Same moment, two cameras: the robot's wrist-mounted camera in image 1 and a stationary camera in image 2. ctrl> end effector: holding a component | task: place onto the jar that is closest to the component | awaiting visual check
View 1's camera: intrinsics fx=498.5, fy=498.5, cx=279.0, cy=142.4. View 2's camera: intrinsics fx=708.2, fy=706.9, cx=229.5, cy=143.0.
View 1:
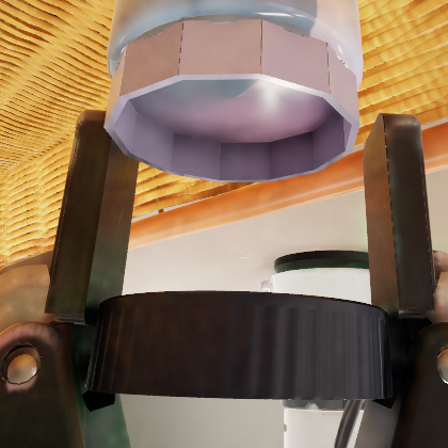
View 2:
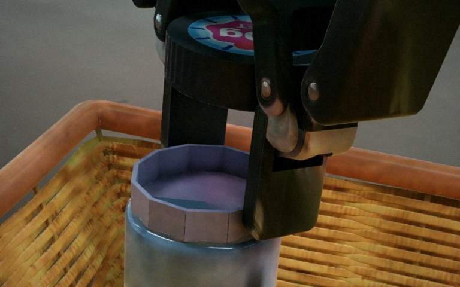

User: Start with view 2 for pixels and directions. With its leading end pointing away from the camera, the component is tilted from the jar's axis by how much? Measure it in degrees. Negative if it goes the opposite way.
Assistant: 1.1
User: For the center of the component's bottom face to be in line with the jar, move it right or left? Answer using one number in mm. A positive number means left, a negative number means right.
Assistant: 11.1
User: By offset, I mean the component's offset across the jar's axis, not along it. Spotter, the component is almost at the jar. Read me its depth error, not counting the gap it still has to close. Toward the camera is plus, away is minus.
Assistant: -9.5 mm
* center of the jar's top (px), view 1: [234, 140]
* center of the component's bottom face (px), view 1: [245, 310]
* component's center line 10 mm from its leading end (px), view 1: [242, 369]
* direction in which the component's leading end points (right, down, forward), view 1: [0.02, -0.91, 0.42]
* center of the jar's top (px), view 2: [206, 174]
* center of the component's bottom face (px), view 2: [251, 78]
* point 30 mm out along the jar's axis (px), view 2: [212, 80]
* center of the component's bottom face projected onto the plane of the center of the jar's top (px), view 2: [243, 163]
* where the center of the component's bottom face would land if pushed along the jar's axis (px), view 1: [249, 169]
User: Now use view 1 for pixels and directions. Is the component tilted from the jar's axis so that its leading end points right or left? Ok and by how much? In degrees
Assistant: right, 1.3°
